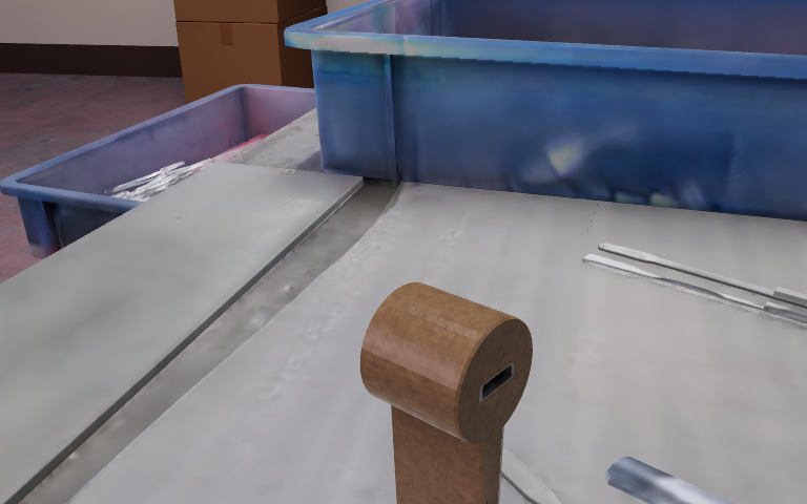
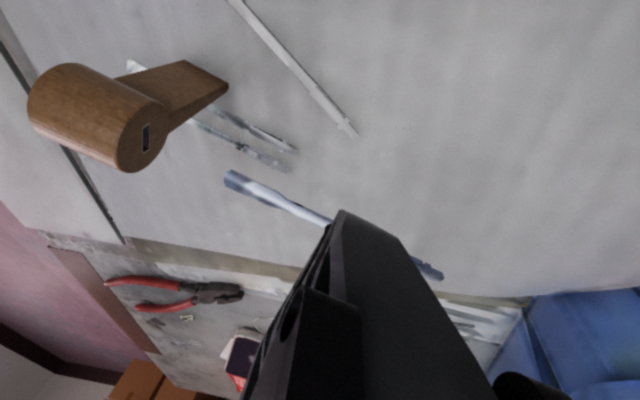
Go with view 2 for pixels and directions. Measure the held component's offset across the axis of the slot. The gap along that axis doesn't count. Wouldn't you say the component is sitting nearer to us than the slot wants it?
No
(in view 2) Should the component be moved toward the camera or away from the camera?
toward the camera
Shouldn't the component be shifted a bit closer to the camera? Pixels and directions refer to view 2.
Yes
